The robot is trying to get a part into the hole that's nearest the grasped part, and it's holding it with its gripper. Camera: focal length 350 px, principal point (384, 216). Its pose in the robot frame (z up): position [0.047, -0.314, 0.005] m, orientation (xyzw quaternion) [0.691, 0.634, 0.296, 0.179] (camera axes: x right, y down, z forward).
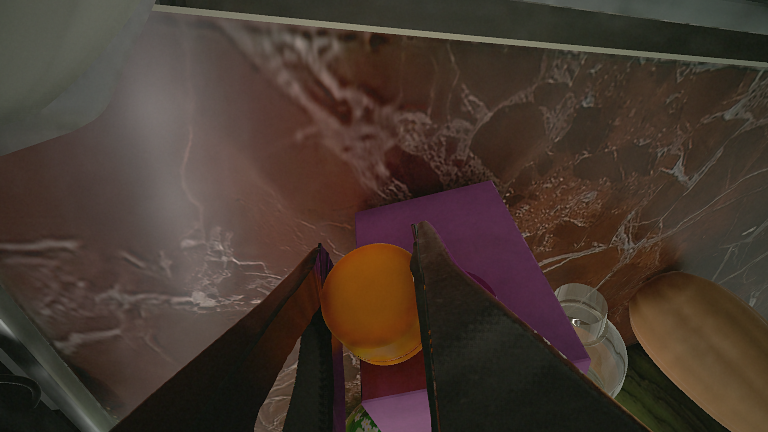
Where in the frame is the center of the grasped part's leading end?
(387, 312)

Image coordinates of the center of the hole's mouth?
(448, 307)

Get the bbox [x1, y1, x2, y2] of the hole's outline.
[400, 269, 499, 355]

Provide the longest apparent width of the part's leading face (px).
102

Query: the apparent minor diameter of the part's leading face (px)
92

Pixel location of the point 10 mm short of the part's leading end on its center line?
(378, 299)

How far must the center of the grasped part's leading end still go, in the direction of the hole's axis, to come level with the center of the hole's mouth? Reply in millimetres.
9.3 mm

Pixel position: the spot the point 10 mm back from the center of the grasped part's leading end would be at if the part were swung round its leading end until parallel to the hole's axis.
(379, 293)

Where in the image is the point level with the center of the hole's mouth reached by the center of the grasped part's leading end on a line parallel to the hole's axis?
(393, 328)

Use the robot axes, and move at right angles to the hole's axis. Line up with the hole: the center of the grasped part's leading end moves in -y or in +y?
+y

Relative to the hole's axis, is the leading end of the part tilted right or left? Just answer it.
Right

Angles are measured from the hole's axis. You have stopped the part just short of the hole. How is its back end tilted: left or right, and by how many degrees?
Left, 4°

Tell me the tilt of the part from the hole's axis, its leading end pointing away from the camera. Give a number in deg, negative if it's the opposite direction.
10

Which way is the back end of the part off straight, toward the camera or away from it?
Toward the camera, by 10°.

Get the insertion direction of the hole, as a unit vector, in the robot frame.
[0.98, 0.21, 0.00]

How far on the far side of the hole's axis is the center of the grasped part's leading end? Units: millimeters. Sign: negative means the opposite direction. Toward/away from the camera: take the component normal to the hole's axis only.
-1.5

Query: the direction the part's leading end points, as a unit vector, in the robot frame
[0.94, 0.28, -0.18]

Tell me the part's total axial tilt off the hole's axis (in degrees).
11
